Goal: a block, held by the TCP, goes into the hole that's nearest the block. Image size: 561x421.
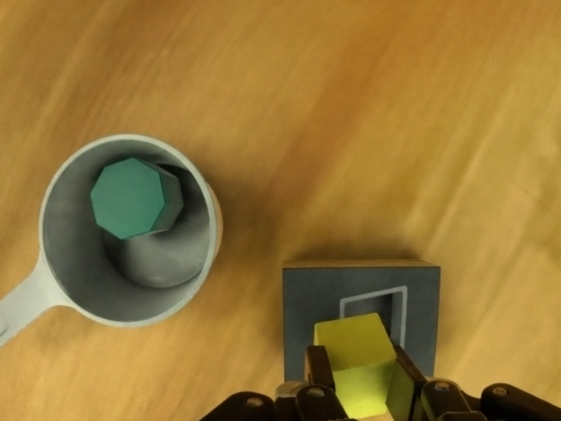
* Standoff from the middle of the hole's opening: 20.0 mm
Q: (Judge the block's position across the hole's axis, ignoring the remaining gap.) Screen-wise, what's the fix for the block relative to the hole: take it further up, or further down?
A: Take it further up on the screen.
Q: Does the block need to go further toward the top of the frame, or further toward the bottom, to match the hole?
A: Further toward the top
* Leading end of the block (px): [344, 343]
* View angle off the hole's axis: 19 degrees
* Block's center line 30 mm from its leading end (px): [354, 388]
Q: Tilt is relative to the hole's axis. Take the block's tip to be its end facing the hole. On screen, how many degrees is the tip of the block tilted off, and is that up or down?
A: 20°, up
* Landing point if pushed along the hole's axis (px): [338, 331]
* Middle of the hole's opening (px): [373, 326]
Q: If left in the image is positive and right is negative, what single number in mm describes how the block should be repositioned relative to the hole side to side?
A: -17.2 mm
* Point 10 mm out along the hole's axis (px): [377, 331]
